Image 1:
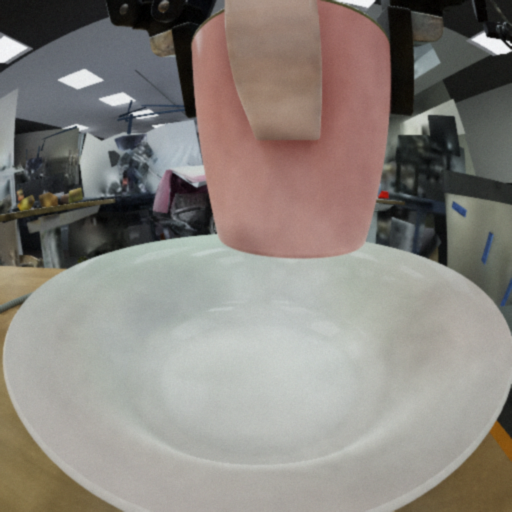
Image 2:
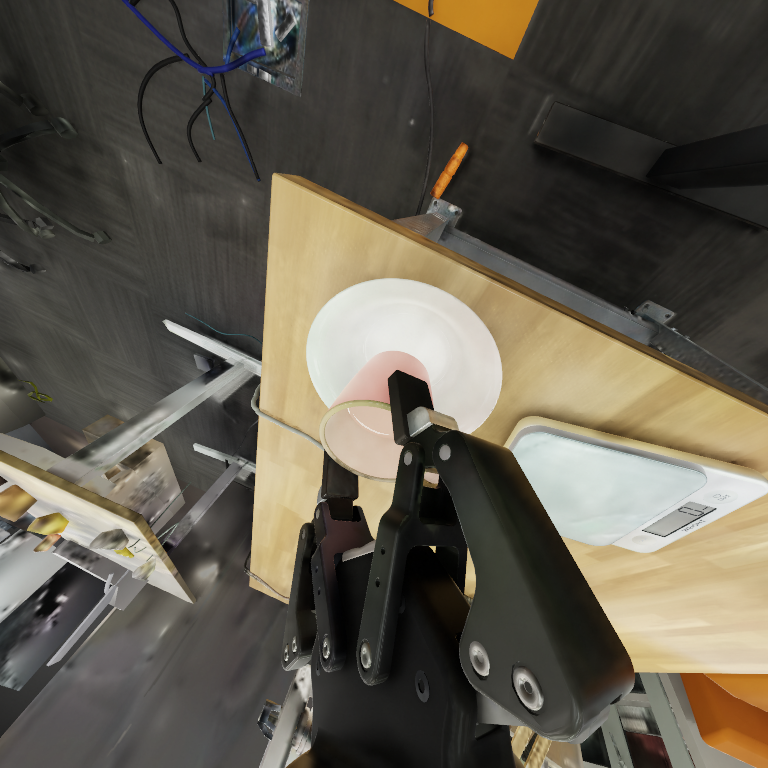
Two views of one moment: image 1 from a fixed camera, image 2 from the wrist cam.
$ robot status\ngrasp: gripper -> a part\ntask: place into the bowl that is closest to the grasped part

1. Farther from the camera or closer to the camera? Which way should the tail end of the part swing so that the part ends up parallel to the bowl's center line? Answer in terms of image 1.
farther
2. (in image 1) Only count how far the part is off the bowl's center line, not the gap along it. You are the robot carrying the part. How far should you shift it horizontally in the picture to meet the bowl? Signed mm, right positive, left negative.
-11.3 mm
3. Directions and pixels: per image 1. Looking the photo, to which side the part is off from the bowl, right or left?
Right
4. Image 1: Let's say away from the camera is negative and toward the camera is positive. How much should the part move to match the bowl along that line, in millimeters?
+1.5 mm
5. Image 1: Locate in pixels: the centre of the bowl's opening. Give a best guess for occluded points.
(258, 269)
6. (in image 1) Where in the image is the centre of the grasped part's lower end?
(291, 238)
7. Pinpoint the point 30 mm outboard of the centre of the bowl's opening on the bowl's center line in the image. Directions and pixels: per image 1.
(258, 181)
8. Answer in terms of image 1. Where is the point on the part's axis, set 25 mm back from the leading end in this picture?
(293, 163)
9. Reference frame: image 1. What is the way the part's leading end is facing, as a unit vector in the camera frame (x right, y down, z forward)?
[0.01, 0.95, 0.30]
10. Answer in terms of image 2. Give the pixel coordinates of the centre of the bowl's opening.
(395, 381)
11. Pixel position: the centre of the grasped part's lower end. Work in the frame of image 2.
(396, 378)
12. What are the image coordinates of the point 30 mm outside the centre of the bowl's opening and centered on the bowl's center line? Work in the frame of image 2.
(385, 404)
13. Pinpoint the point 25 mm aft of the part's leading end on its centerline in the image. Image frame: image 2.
(389, 399)
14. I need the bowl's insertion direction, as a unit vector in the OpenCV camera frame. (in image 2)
[0.26, -0.57, 0.78]
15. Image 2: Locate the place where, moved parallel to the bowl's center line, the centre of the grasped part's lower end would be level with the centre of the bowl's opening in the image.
(399, 370)
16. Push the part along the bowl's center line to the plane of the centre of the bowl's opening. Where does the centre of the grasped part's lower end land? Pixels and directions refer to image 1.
(290, 268)
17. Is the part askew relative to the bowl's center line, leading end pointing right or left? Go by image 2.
left
